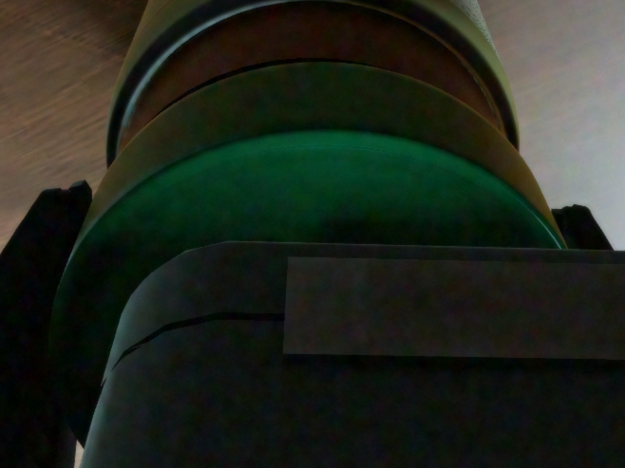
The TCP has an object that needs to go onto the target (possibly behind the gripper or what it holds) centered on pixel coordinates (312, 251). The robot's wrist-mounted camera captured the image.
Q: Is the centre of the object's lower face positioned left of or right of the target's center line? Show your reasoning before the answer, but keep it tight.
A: Leading end at [319, 286], target at [312, 251]
Gap along the axis ≈ 3.7 mm
Pushed straight on, it lands at [318, 270]
Its miss has a component of 6.2 px right
Scale that way ≈ 7.0 px/mm
Offset = 6.2 / 7.0 = 0.9 mm
Answer: Right
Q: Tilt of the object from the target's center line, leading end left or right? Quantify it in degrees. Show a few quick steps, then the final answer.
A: Leading end at [319, 286]
10 mm back along its center line: [320, 328]
If it were straight, that would be at [319, 332]
The difference has a component of 0.9 px right
At about 7.54 px/mm, that's 0.9 / 7.54 = 0.1 mm
Its rear end leans asin(0.1 / 10) = 1° that way, so its leading end points left
Answer: 1° left
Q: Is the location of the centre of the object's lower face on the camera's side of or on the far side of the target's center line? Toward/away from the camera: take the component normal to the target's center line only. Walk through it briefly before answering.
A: Leading end at [319, 286], target at [312, 251]
Gap along the axis ≈ 3.7 mm
Pushed straight on, it lands at [318, 270]
Its miss has a component of 19.4 px away from the camera
Scale that way ≈ 5.6 px/mm
Offset = 19.4 / 5.6 = 3.5 mm
Answer: Far side
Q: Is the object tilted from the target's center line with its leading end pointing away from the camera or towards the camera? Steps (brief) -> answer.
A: If it were straight, the object would be seen about 38° from end-on
It's seen about 34° from end-on
Its rear end leans 38 - 34 = 4° towards the camera, so its leading end points away from the camera
Answer: Away
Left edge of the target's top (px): [101, 251]
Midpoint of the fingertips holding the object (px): [322, 222]
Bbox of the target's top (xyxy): [100, 58, 523, 399]
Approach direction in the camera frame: [-0.01, -0.62, 0.79]
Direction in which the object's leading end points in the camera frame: [-0.02, -0.56, 0.83]
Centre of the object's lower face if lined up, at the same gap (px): [312, 266]
